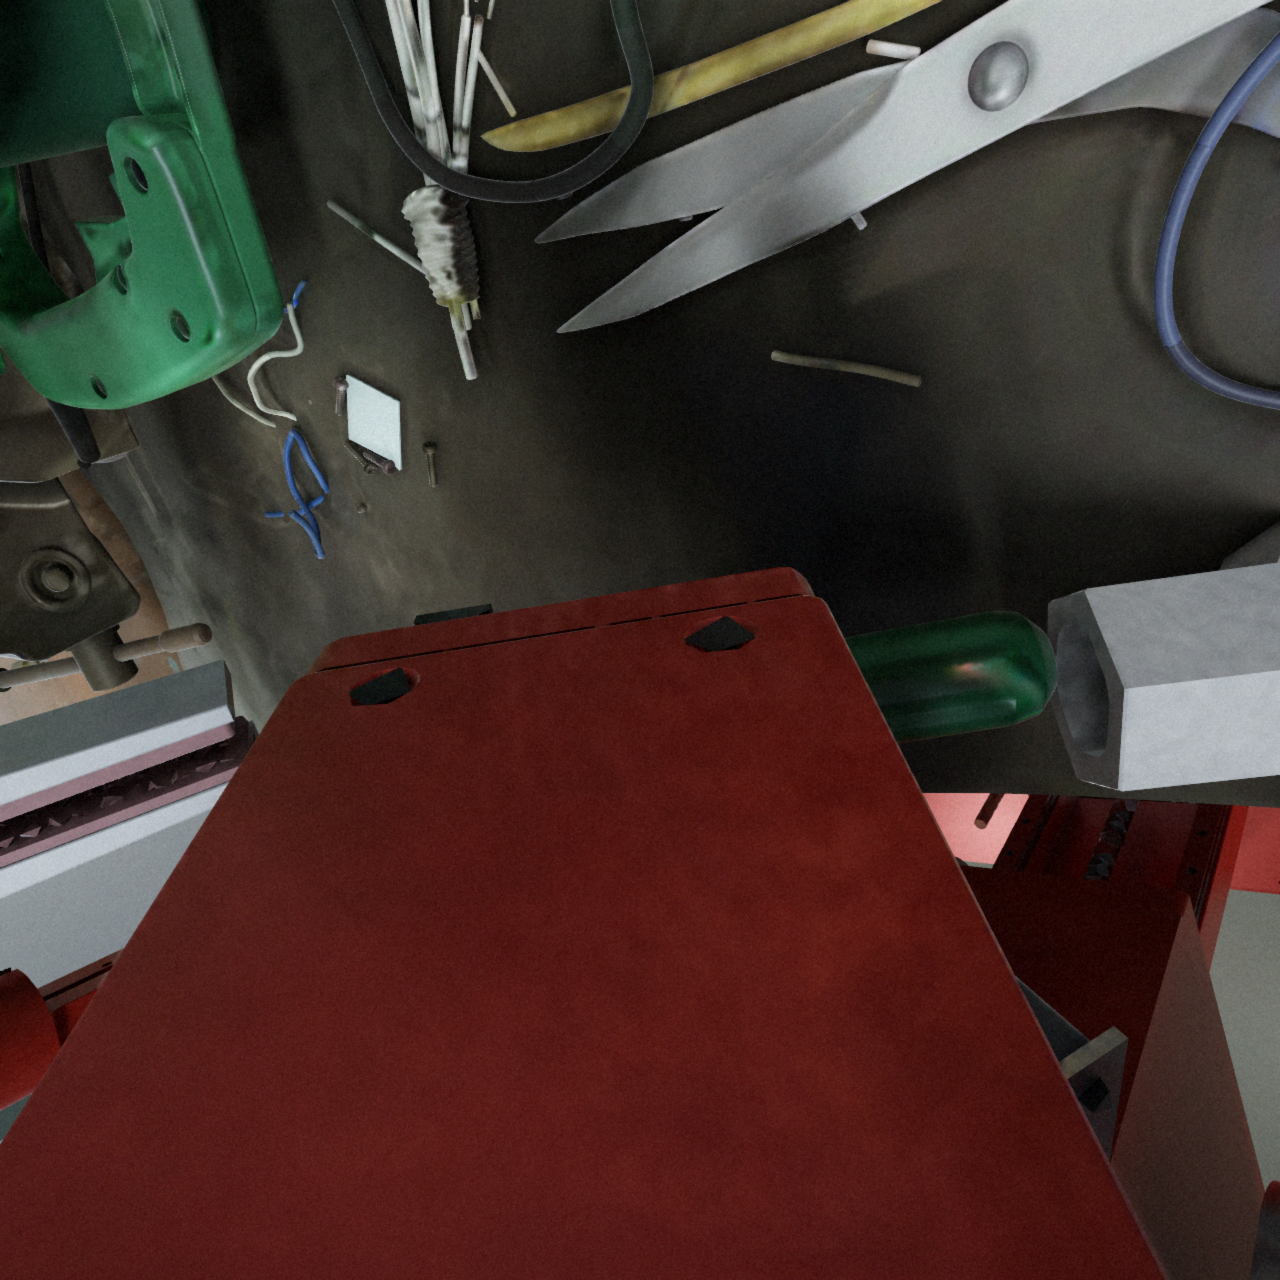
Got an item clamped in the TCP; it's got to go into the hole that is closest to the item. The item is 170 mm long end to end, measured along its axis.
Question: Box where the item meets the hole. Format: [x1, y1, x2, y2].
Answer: [810, 460, 1190, 840]
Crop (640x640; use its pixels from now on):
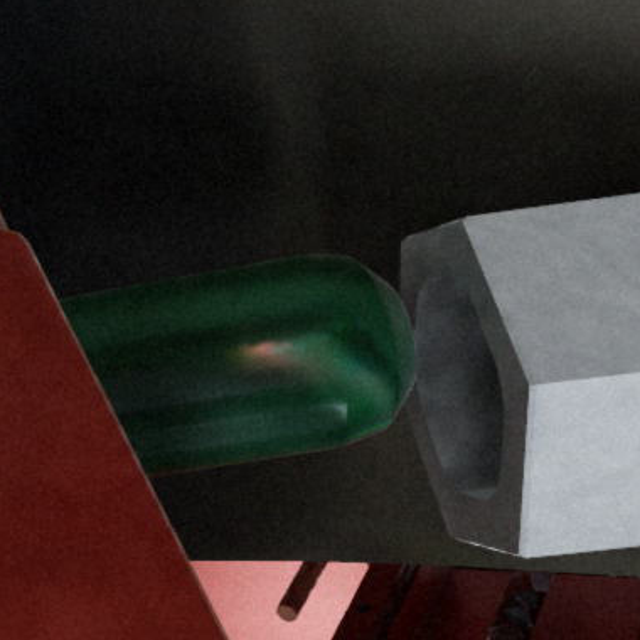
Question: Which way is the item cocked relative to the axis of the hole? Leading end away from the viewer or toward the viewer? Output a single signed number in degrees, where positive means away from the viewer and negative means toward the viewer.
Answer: +4
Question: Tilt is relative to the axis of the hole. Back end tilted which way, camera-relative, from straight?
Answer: Toward the camera.
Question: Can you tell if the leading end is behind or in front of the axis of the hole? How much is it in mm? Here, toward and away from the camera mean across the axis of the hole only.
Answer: 4.3 mm behind
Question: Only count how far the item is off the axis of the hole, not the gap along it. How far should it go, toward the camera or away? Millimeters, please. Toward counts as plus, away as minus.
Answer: +4.3 mm
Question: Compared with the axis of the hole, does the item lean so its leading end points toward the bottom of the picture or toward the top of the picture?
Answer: up
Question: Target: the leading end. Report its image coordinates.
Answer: (401, 337)
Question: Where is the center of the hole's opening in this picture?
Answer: (455, 386)
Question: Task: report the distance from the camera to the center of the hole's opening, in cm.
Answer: 21.5 cm
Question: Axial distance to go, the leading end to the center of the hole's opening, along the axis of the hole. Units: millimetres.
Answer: 4.3 mm
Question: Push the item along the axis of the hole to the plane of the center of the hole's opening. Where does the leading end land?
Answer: (434, 332)
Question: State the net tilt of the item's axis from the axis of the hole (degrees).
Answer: 4
